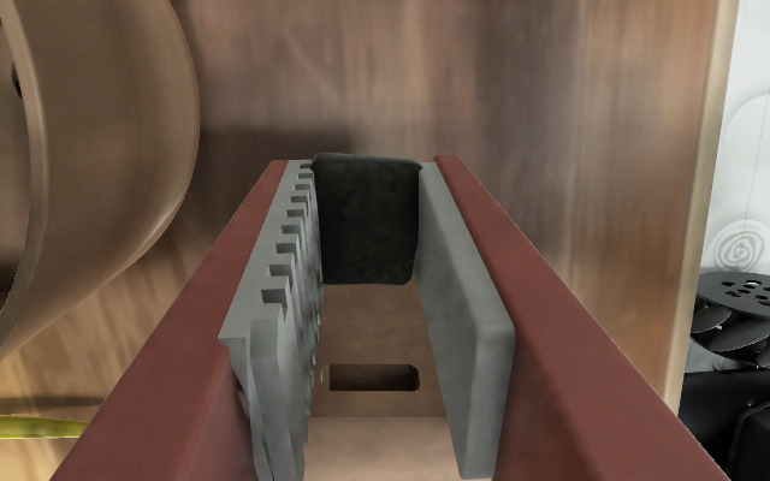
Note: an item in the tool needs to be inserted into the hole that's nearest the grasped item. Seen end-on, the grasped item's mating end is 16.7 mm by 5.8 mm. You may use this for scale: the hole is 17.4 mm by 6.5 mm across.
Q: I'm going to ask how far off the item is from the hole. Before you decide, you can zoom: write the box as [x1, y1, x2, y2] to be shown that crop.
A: [200, 100, 580, 480]
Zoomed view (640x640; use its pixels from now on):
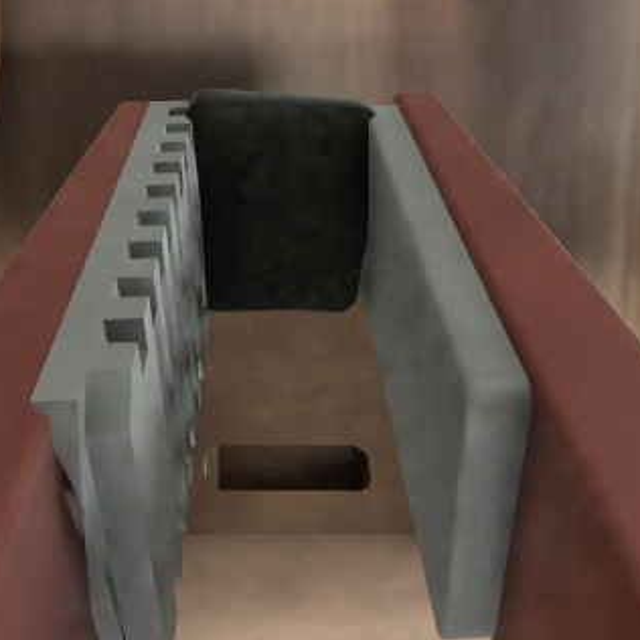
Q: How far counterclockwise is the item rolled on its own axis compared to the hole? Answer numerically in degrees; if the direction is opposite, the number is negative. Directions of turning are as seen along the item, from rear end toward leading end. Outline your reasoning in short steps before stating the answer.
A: Across its leading end, its midline runs from (196, 305) to (355, 309)
Matched to the hole, that would run from (196, 305) to (355, 309)
So it's rolled about 0°
Answer: 0
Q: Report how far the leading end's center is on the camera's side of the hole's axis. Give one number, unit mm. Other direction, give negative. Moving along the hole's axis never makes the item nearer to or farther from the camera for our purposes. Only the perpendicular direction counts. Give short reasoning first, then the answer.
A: Leading end at (276, 307), hole at (287, 467)
Gap along the axis ≈ 17.2 mm
Pushed straight in, it lands at (271, 438)
Its miss has a component of 28.4 px away from the camera
Scale that way ≈ 6.77 px/mm
Offset = 28.4 / 6.77 = 4.2 mm
Answer: -4.2
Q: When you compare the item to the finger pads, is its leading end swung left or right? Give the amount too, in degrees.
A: left, 4°
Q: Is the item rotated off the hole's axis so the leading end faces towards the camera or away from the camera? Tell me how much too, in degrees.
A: towards, 1°
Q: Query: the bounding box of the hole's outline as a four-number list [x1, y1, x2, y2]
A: [201, 444, 373, 491]
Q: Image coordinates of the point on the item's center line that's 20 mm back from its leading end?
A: (287, 113)
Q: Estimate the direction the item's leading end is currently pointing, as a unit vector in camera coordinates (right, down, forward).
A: [-0.07, 0.89, 0.46]
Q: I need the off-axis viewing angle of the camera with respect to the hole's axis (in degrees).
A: 45°
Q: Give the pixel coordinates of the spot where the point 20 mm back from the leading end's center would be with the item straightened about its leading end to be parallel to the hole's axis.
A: (284, 114)
